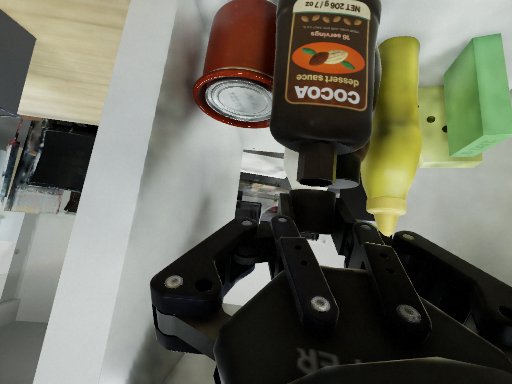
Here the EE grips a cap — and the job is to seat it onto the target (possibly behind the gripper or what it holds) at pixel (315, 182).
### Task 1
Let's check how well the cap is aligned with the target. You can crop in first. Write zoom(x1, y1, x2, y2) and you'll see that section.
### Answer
zoom(260, 160, 360, 260)
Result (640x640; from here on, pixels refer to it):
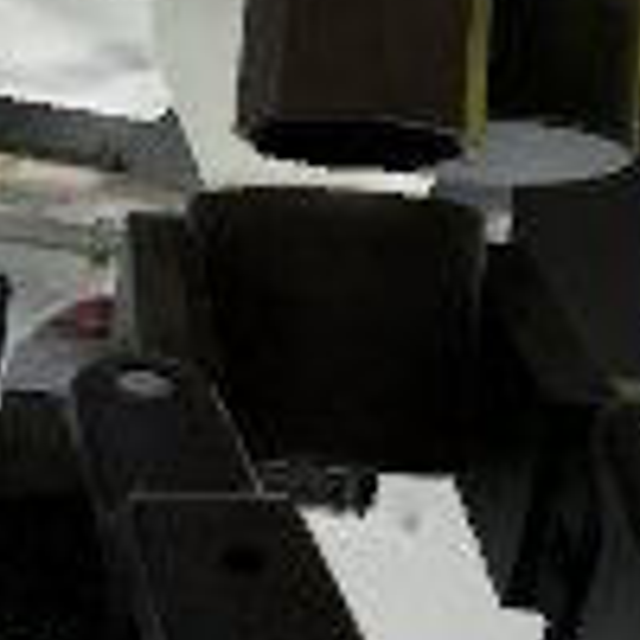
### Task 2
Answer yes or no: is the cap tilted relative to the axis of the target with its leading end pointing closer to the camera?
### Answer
Yes
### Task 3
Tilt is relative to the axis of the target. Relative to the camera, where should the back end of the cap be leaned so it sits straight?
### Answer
Toward the camera
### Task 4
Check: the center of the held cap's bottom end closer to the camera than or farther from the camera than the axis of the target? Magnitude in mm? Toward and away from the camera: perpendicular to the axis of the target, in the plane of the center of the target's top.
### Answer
Hard to tell from this view: probably between 8.0 mm closer and 4.0 mm farther. I'd look again from closer, or from another side.
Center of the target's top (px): [355, 145]
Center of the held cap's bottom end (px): [333, 206]
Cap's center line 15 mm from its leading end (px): [323, 350]
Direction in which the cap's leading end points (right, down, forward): [0.09, -0.99, 0.11]
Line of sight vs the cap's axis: 83 degrees
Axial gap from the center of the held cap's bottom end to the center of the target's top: 6.4 mm
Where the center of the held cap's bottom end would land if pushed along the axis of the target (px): [337, 146]
